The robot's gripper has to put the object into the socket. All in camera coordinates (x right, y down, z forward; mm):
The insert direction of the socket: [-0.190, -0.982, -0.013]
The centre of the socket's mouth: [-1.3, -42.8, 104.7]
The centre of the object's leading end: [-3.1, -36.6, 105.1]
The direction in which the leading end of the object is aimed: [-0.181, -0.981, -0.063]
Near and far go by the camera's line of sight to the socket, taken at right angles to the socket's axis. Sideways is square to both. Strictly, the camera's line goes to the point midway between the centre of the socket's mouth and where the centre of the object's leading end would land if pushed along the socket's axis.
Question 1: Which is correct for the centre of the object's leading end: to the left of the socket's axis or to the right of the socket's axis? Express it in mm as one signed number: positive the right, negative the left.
-3
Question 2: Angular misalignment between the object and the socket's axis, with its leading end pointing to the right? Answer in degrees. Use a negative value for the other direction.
1
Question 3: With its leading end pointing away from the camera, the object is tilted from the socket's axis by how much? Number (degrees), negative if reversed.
-3
